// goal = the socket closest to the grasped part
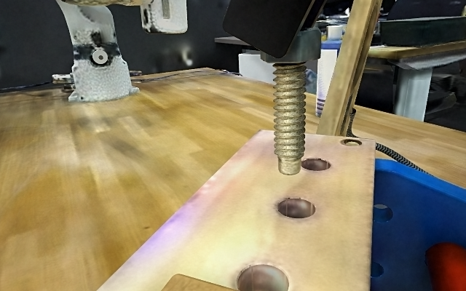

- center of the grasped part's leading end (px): (289, 170)
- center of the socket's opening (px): (296, 207)
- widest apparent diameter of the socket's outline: 38 px
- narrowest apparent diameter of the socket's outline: 20 px
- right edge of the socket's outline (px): (315, 208)
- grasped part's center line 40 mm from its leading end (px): (289, 64)
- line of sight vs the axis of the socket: 58°
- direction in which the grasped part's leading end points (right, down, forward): [0.06, 0.93, 0.37]
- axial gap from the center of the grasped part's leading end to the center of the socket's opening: 12.9 mm
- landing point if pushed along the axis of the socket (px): (288, 200)
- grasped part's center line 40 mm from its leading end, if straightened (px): (290, 64)
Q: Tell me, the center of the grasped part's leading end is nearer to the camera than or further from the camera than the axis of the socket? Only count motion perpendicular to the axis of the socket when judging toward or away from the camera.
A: further
